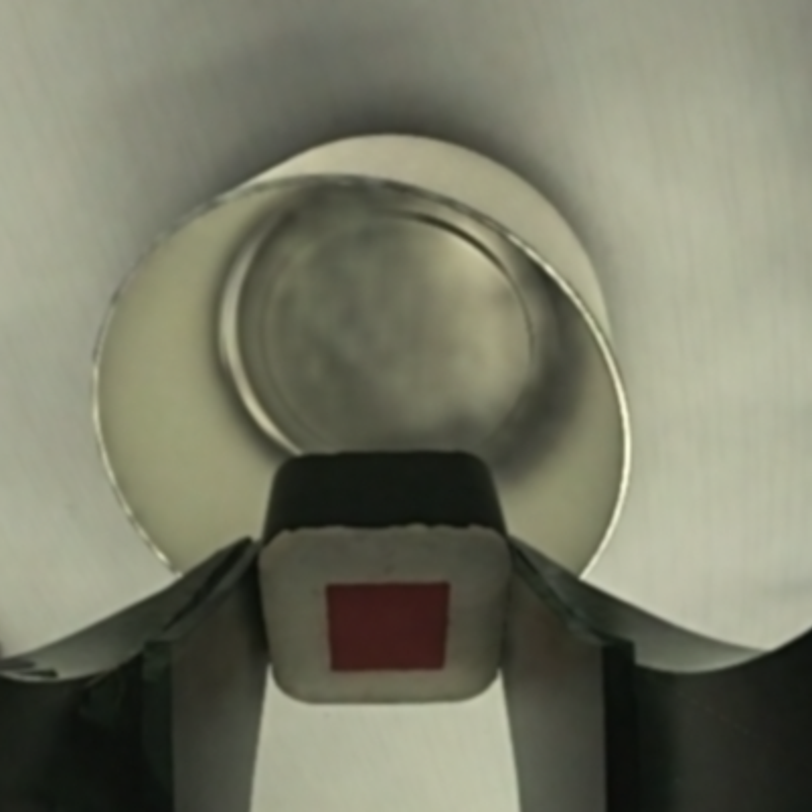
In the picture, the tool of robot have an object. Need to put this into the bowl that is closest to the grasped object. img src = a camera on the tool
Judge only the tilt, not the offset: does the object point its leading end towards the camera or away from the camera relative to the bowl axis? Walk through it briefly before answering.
Leading end at (383, 540)
20 mm back along its center line: (385, 607)
If it were straight, that would be at (362, 606)
The difference has a component of 5.7 px towards the camera
At about 4.11 px/mm, that's 5.7 / 4.11 = 1.4 mm
Its tail end leans asin(1.4 / 20) = 4° that way, so its leading end points away from the camera
=> Away

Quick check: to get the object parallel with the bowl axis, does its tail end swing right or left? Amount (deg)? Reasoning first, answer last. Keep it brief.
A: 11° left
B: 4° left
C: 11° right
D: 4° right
Leading end at (383, 540)
20 mm back along its center line: (385, 607)
If it were straight, that would be at (362, 606)
The difference has a component of 21.8 px right
At about 5.63 px/mm, that's 21.8 / 5.63 = 3.9 mm
Its tail end leans asin(3.9 / 20) = 11° that way, so its leading end points left
=> A

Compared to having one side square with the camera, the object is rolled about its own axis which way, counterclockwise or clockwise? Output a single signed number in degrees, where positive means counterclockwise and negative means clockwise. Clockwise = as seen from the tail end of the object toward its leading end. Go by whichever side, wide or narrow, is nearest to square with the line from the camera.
-1

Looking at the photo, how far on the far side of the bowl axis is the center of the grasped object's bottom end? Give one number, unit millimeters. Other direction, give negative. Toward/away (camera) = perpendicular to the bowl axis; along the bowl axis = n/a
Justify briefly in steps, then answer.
Leading end at (383, 540), bowl at (341, 461)
Gap along the axis ≈ 8.9 mm
Pushed straight in, it lands at (391, 514)
Its miss has a component of 32.9 px away from the camera
Scale that way ≈ 4.02 px/mm
Offset = 32.9 / 4.02 = 8.2 mm
=> 8.2

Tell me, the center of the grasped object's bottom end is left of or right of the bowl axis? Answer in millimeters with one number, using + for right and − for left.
13.3

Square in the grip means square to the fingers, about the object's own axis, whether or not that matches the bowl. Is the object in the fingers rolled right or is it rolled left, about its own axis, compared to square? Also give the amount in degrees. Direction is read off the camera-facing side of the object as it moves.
1° right

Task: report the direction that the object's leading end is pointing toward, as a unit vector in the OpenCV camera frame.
[0.02, -0.56, 0.83]

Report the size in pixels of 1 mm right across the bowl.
5.0

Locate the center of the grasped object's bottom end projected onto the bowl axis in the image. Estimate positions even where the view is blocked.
(330, 484)
